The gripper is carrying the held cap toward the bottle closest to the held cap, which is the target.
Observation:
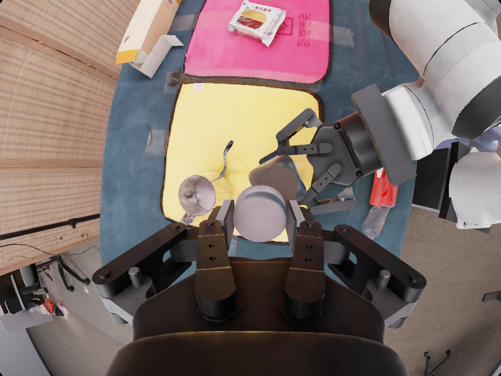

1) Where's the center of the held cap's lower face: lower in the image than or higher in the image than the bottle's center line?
lower
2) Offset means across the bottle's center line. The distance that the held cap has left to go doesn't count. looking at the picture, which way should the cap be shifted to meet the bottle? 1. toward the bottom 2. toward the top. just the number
2
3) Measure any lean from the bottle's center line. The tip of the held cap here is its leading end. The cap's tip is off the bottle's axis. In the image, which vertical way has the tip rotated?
Up
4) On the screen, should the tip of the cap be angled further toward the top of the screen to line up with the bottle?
No
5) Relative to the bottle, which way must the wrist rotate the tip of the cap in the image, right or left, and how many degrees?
Right, 4.8 degrees
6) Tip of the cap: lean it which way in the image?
Right
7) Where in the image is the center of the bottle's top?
[277, 187]
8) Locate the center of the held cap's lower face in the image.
[260, 207]
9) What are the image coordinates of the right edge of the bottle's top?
[296, 187]
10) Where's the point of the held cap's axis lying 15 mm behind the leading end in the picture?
[260, 217]
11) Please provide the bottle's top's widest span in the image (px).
39
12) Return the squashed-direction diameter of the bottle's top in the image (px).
38
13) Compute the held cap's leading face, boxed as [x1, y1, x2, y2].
[235, 184, 285, 228]
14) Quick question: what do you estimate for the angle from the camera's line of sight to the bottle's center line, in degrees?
3.2
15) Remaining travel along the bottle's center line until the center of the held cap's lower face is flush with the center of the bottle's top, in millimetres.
Hard to tell when looking along the axis: about 0 to 13 mm. A side view would settle it.
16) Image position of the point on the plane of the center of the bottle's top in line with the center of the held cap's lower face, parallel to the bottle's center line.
[261, 206]
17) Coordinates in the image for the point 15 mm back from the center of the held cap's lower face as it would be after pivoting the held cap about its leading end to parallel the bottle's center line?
[258, 210]
